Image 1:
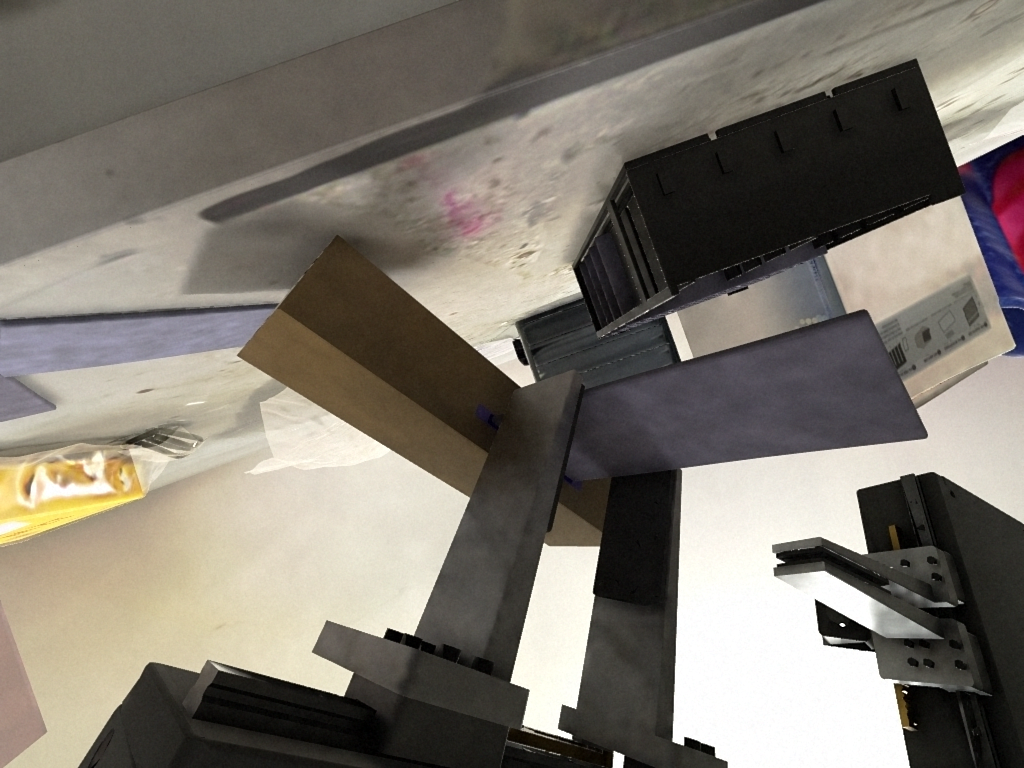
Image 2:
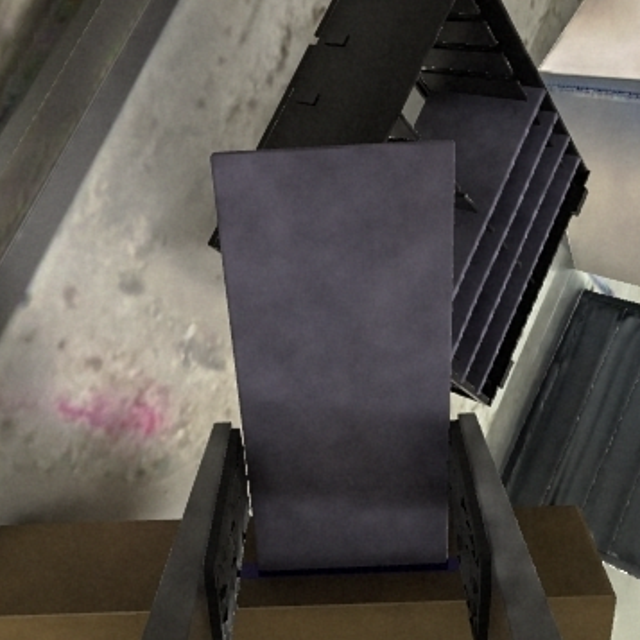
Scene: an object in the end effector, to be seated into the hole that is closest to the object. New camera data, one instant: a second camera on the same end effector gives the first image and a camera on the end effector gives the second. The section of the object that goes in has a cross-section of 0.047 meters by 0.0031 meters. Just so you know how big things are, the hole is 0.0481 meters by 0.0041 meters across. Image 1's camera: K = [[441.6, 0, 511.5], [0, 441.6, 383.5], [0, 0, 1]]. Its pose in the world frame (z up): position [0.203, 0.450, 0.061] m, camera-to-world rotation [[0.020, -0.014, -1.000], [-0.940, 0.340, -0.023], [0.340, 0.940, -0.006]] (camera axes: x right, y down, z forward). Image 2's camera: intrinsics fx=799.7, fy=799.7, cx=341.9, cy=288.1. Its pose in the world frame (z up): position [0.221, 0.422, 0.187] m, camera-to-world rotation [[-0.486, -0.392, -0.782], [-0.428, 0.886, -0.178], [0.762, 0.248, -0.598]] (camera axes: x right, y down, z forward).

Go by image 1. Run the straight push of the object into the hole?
Yes. It's lined up and straight, so guide it straight in.

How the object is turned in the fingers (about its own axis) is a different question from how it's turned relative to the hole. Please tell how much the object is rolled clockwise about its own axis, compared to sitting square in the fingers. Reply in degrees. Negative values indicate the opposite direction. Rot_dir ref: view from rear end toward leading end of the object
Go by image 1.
-0.7
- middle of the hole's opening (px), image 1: (533, 451)
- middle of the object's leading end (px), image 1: (535, 450)
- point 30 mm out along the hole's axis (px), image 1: (598, 437)
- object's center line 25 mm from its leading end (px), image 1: (588, 440)
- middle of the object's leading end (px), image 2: (352, 564)
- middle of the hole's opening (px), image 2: (353, 567)
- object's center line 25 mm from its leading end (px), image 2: (349, 485)
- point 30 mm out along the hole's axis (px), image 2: (348, 470)
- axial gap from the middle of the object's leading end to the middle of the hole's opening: 0.08 cm
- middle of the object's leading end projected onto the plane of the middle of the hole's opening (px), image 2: (353, 567)
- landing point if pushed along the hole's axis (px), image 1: (533, 451)

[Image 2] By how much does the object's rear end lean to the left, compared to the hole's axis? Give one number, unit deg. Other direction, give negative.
0.2

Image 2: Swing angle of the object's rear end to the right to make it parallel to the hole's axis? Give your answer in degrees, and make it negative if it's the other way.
0.2
